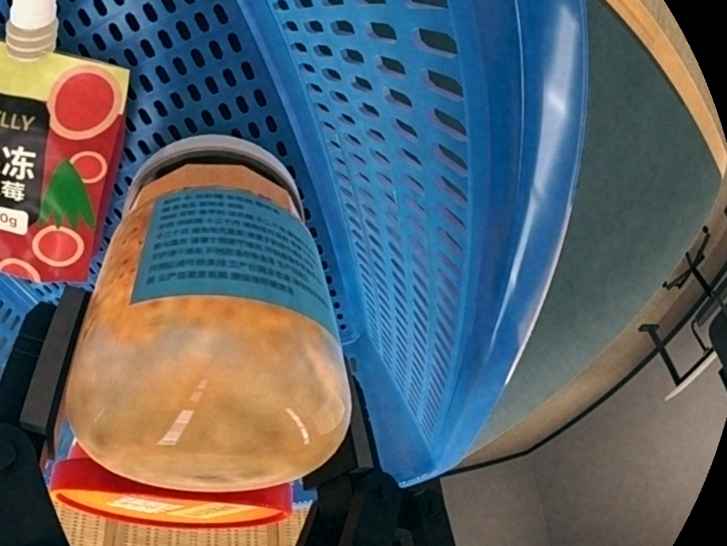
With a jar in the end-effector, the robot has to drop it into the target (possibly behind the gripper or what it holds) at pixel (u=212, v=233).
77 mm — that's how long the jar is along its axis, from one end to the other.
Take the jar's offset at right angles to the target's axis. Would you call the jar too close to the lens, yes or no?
Yes
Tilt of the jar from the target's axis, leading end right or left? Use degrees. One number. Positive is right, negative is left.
0
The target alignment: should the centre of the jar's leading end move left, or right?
left
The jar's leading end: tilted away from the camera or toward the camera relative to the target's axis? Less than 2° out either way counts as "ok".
ok
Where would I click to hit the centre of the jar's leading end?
(213, 243)
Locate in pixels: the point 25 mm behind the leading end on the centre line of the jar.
(211, 298)
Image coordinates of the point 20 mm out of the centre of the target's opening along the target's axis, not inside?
(210, 269)
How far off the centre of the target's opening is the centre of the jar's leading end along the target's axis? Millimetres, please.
10.9 mm
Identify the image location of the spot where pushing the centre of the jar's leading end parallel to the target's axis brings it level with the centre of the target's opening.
(214, 224)
